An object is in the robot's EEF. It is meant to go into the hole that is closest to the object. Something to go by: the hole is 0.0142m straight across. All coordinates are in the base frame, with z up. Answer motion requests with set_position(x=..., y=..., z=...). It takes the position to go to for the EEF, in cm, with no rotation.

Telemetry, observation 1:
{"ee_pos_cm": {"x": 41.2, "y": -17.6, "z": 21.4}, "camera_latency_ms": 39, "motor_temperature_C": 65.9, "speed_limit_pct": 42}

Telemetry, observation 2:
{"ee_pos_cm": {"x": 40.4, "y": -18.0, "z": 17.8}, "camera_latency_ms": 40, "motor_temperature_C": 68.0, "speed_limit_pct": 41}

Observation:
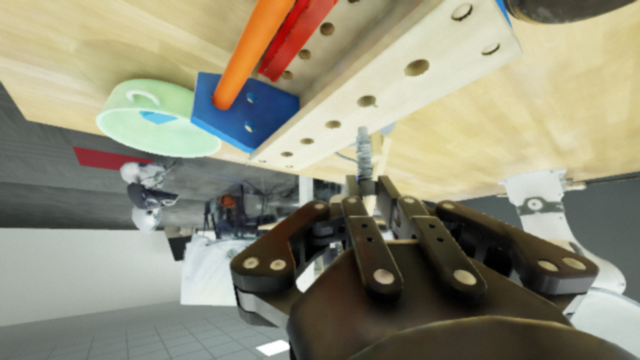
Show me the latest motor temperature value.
68.0 C
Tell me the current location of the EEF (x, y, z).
{"x": 40.4, "y": -18.0, "z": 17.8}
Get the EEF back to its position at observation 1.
set_position(x=41.2, y=-17.6, z=21.4)
